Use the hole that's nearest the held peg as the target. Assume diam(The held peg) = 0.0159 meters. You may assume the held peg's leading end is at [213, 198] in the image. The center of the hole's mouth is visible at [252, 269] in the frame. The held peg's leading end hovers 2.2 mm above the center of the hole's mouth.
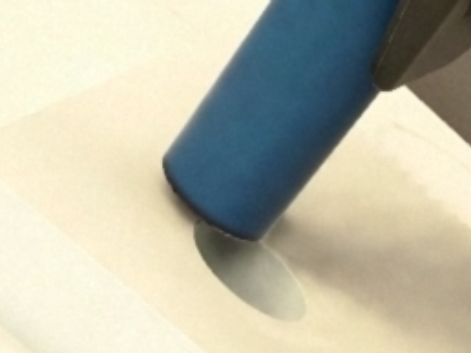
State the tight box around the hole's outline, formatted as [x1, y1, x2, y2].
[194, 219, 307, 320]

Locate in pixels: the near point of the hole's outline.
[236, 294]

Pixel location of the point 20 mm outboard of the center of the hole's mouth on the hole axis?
[353, 144]

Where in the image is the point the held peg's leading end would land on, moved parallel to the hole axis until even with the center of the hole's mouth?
[203, 211]

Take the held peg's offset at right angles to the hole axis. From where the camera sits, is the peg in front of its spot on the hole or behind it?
behind

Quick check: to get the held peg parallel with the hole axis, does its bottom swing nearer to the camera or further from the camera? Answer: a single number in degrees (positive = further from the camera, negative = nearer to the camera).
-1

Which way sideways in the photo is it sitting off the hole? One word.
left

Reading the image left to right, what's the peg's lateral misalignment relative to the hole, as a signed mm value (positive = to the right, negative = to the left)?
-9.1 mm
